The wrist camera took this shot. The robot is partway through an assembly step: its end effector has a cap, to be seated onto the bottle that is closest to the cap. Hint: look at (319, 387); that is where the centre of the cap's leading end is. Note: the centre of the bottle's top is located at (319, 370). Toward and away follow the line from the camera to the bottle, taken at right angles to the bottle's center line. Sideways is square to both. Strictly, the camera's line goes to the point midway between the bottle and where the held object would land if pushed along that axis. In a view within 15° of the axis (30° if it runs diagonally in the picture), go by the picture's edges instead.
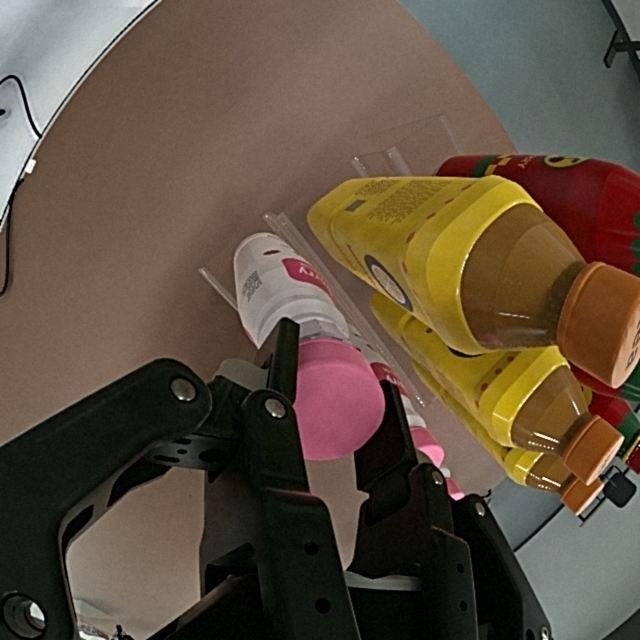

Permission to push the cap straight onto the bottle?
No. Tilt the cap's tail end 6.5 deg to the right and 8.5 deg further from the camera, pivoting on its leading end. Shift the cap 2.9 mm to the right and 1.4 mm further from the camera. Then slide it straight on.
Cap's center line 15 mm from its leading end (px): (324, 410)
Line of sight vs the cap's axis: 30.8 deg
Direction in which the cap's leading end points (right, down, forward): [-0.12, -0.31, 0.94]
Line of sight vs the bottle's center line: 35.8 deg
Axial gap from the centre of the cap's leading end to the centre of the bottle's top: 11.4 mm
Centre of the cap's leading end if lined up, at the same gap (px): (327, 386)
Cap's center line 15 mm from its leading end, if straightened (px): (331, 412)
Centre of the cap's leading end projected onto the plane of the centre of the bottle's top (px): (311, 370)
